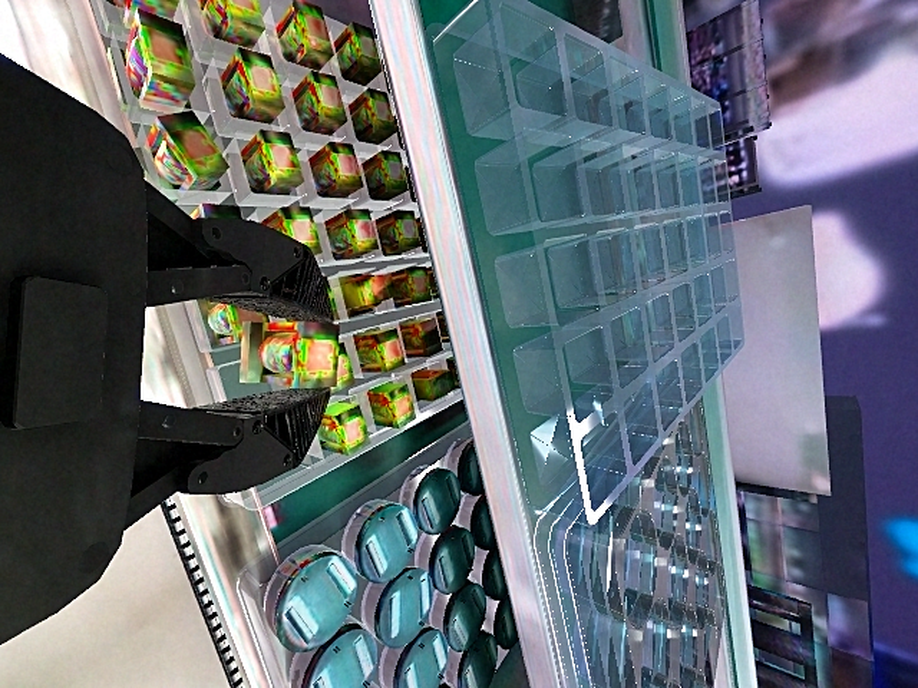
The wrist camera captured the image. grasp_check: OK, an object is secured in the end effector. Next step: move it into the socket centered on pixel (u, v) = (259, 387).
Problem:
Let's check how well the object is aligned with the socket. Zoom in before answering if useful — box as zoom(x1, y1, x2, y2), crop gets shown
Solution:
zoom(140, 220, 400, 480)
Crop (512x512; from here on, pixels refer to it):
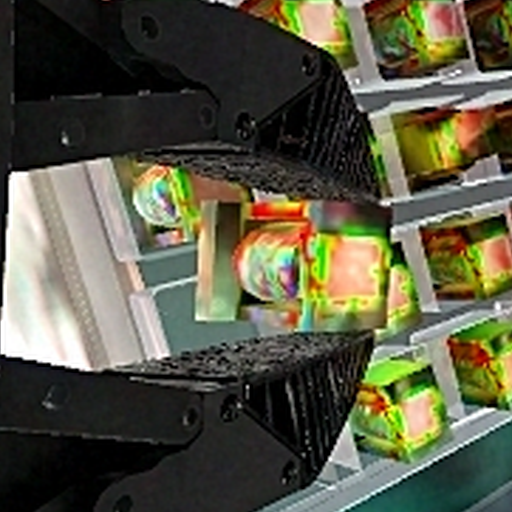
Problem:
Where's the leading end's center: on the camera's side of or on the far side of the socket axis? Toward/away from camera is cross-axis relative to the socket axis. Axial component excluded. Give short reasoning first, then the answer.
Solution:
Leading end at (254, 261), socket at (235, 330)
Gap along the axis ≈ 36.2 mm
Pushed straight in, it lands at (210, 265)
Its miss has a component of 25.2 px towards the camera
Scale that way ≈ 3.28 px/mm
Offset = 25.2 / 3.28 = 7.7 mm
Answer: camera's side
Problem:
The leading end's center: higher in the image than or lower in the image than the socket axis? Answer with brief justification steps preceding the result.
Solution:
Leading end at (254, 261), socket at (235, 330)
Gap along the axis ≈ 36.2 mm
Pushed straight in, it lands at (210, 265)
Its miss has a component of 64.9 px up in the image
Scale that way ≈ 3.03 px/mm
Offset = 64.9 / 3.03 = 21.4 mm
Answer: higher
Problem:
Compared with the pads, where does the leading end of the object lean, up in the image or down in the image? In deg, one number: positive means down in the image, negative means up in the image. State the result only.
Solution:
-1
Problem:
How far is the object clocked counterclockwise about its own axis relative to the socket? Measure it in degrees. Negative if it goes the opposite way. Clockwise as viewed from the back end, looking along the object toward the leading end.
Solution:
-16
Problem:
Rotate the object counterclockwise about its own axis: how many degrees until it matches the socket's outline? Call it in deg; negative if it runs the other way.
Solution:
16
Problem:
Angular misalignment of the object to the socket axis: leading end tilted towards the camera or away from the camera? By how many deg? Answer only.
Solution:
5 degrees towards
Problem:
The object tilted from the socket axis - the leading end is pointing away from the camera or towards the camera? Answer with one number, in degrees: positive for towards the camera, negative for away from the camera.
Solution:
5
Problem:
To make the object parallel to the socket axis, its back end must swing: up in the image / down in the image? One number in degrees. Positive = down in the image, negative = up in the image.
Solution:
-4
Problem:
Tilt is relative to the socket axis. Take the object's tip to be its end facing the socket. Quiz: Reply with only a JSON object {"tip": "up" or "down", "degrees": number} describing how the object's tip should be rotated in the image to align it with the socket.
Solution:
{"tip": "down", "degrees": 4}
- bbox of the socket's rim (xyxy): [149, 256, 309, 411]
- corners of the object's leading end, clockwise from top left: (200, 213), (307, 220), (302, 303), (195, 306)
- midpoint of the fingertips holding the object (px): (362, 266)
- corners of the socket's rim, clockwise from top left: (149, 289), (278, 256), (309, 365), (186, 411)
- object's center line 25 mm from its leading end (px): (299, 263)
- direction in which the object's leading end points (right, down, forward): [-0.80, -0.02, 0.61]
